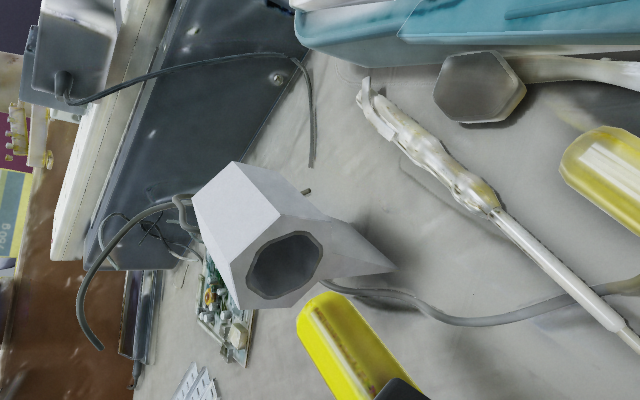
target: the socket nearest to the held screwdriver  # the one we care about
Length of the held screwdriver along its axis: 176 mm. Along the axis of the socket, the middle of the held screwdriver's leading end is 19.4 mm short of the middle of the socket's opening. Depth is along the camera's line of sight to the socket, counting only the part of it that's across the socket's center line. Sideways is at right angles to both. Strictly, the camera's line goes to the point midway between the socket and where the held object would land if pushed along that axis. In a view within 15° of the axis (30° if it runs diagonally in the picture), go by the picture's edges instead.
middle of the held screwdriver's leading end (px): x=312, y=303
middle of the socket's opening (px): x=286, y=266
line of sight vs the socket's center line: 48°
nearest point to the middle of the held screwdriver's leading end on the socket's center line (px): x=314, y=303
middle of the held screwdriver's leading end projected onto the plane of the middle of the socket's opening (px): x=284, y=266
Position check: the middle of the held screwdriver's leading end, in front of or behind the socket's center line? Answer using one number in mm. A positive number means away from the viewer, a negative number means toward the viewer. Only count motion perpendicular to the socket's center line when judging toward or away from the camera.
-0.4
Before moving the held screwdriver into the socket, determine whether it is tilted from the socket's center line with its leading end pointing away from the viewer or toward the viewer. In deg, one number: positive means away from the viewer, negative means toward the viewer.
-14
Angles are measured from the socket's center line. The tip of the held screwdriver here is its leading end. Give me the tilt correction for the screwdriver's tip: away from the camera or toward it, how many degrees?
Away from the camera, 14°
